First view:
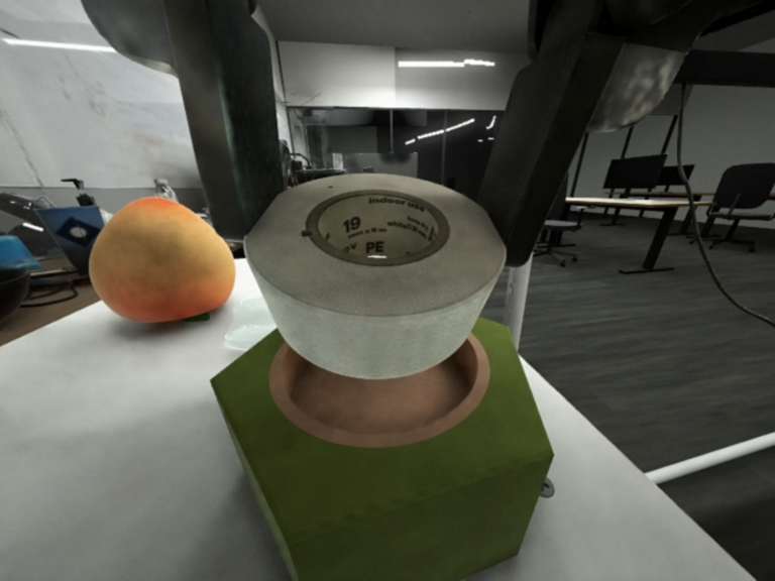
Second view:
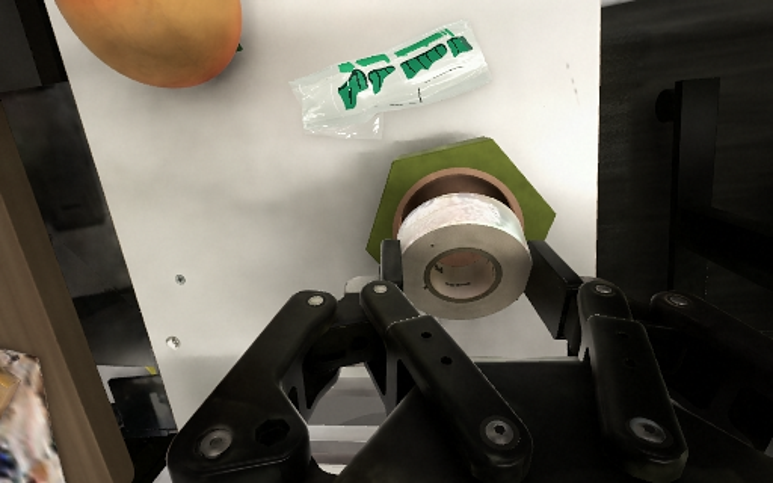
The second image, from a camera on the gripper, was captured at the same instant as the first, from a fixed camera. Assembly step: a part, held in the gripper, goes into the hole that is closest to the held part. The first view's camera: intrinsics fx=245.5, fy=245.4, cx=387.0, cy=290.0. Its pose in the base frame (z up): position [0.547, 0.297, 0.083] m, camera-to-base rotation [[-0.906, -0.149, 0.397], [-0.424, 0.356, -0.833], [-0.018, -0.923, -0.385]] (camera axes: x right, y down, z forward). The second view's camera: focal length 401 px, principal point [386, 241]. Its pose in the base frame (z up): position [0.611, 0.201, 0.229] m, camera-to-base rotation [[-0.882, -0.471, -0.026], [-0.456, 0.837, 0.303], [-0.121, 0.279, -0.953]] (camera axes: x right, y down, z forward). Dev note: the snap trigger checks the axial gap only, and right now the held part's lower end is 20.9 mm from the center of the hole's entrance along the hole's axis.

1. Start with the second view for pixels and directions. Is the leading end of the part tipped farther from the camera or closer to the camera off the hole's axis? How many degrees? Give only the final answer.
23.5° closer

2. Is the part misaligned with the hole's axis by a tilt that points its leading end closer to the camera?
Yes
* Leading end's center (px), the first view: [376, 285]
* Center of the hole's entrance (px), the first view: [380, 348]
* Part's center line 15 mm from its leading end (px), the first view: [378, 239]
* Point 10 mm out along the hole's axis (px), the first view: [379, 319]
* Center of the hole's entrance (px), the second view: [457, 233]
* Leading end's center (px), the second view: [458, 244]
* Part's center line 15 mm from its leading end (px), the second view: [461, 268]
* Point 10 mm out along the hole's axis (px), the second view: [458, 238]
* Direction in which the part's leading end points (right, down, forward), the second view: [0.06, -0.64, 0.77]
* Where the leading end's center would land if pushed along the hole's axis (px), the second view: [456, 232]
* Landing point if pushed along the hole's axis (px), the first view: [379, 347]
